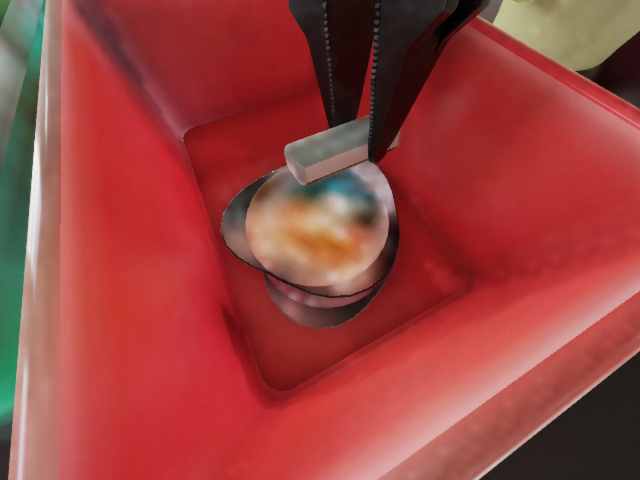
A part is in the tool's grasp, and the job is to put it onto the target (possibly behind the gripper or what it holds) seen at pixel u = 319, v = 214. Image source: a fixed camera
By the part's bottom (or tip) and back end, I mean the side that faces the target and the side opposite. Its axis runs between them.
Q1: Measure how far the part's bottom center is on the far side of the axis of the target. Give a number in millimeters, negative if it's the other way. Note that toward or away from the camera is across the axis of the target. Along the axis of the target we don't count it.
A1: 12
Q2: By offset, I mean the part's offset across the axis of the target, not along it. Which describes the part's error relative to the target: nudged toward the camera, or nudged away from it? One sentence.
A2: It's nudged away from the camera.
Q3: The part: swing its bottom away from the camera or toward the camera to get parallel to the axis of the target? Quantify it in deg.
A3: away, 12°
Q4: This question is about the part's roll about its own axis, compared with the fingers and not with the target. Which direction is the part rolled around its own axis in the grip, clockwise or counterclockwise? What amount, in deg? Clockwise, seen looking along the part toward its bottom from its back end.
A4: clockwise, 18°
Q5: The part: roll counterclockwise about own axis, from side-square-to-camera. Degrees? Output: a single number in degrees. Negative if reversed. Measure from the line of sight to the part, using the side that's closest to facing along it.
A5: 31
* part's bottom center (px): [344, 160]
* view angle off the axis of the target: 32°
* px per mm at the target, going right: 2.7
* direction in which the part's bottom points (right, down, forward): [0.11, 0.60, 0.79]
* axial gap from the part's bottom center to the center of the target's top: 15 mm
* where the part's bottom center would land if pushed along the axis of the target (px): [340, 188]
